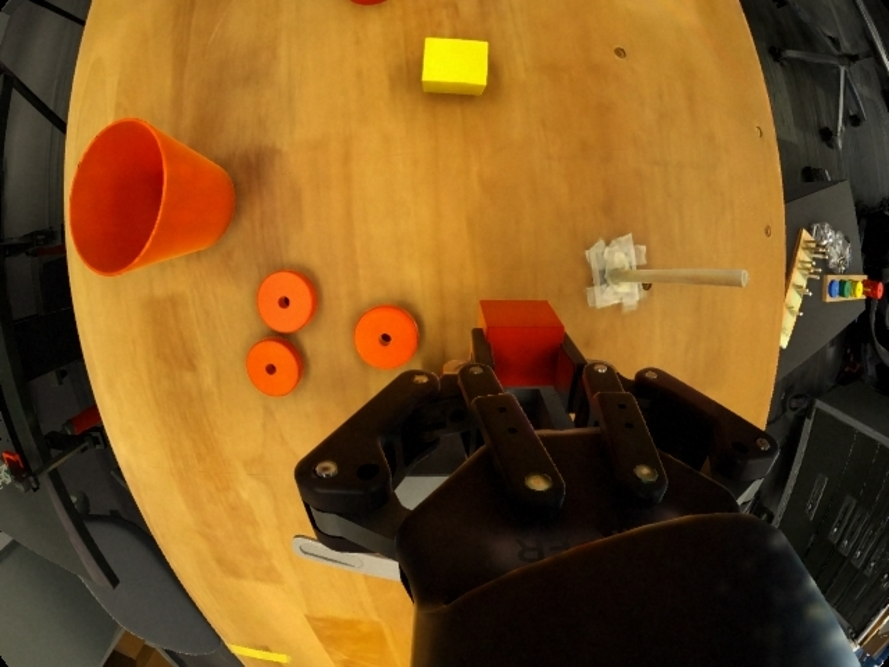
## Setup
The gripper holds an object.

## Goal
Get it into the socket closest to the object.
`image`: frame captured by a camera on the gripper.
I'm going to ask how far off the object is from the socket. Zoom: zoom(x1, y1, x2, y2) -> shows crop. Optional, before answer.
zoom(430, 280, 640, 490)
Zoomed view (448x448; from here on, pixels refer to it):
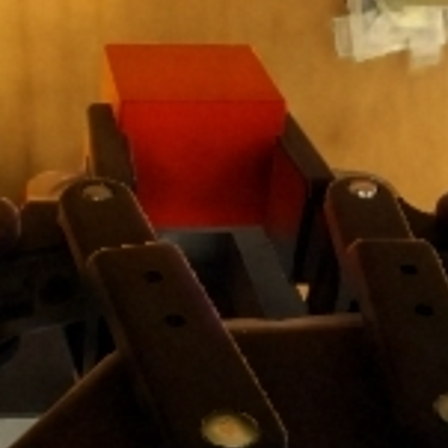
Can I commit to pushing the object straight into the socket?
No. Roll the object 2 degrees counterclockwise, as seen from its back end. Move the object 10.3 mm closer to the camera. Then guide it straight in.
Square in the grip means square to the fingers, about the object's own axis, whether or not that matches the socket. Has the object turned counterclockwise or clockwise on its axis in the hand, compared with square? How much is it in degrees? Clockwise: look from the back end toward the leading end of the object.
0 degrees
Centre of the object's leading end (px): (181, 188)
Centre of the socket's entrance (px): (171, 278)
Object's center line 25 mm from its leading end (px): (190, 83)
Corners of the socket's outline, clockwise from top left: (82, 237), (230, 231), (271, 324), (98, 335)
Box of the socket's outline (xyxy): [82, 231, 271, 335]
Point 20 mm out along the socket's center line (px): (179, 201)
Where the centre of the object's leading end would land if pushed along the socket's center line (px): (174, 252)
